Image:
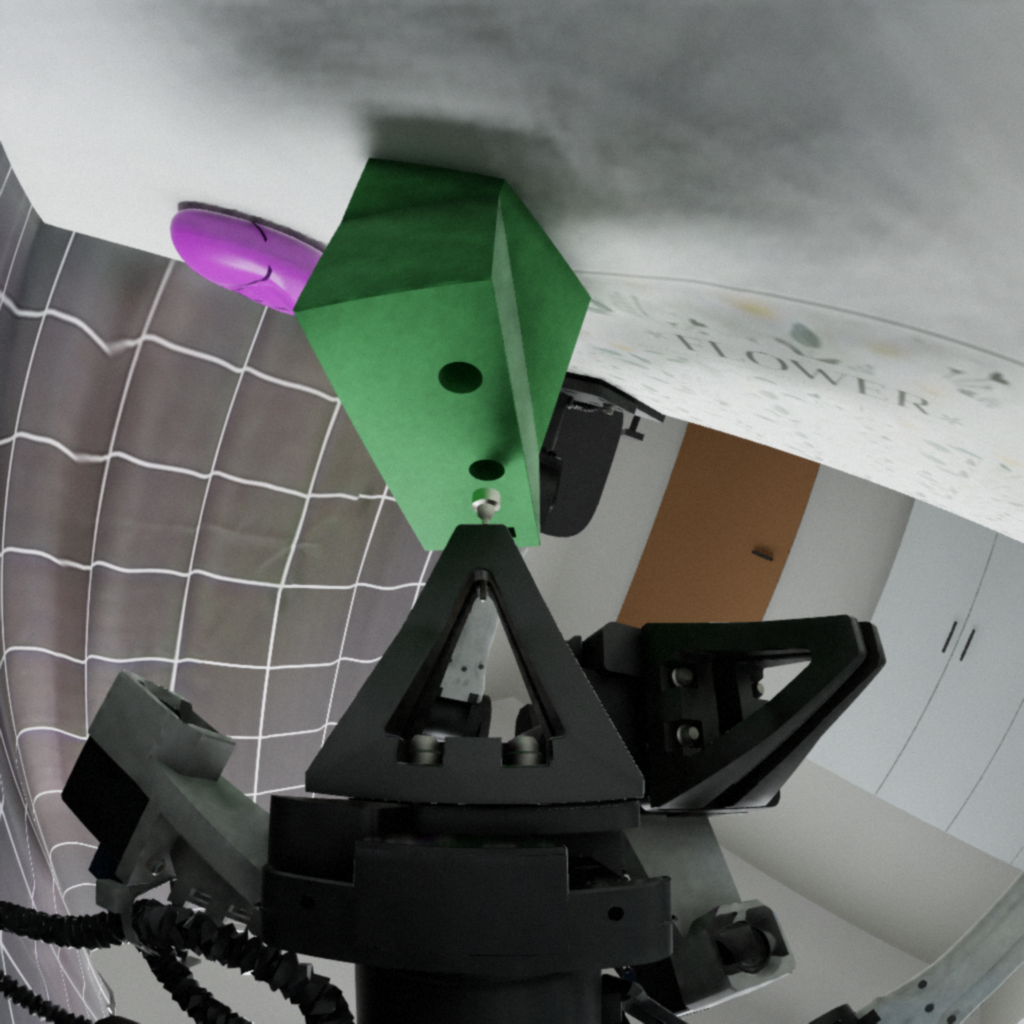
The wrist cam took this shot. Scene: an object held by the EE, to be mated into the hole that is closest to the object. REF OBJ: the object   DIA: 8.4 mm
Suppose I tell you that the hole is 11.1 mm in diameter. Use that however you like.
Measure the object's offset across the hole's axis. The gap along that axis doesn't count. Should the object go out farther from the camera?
No
